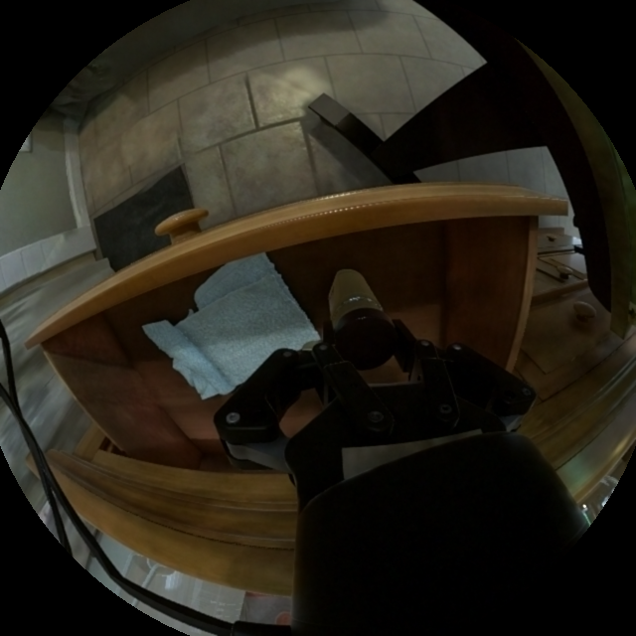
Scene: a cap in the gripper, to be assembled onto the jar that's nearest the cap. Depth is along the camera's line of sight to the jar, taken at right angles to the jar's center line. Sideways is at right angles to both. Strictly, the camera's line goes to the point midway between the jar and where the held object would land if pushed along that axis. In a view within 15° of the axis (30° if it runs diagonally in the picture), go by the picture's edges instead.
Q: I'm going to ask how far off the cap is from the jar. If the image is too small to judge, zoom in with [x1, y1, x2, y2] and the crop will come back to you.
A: [300, 290, 410, 400]
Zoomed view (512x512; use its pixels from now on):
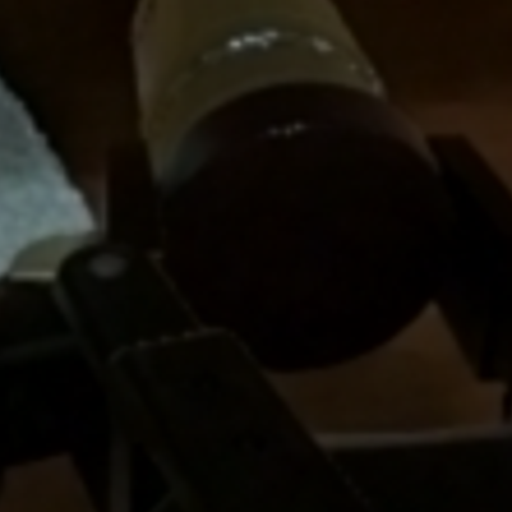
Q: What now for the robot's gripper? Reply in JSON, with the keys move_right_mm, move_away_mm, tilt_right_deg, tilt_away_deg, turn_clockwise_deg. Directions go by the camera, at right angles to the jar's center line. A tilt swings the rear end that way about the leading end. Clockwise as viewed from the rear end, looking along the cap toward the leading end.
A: {"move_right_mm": 0.0, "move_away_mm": 0.8, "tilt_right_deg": 2, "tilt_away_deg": -3, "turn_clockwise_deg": 0}
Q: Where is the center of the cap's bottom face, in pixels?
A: [293, 210]
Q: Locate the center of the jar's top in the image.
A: [284, 183]
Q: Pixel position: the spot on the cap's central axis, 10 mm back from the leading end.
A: [305, 251]
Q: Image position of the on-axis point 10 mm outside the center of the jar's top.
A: [295, 217]
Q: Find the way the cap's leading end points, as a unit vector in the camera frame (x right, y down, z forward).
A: [0.00, -0.51, 0.86]
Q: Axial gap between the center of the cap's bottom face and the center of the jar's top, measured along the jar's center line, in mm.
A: 9.4 mm
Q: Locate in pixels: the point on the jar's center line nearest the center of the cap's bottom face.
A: [295, 215]
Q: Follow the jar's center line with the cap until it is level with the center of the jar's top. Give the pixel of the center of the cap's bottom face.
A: [283, 179]
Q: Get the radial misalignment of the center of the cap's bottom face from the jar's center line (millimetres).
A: 0.8 mm
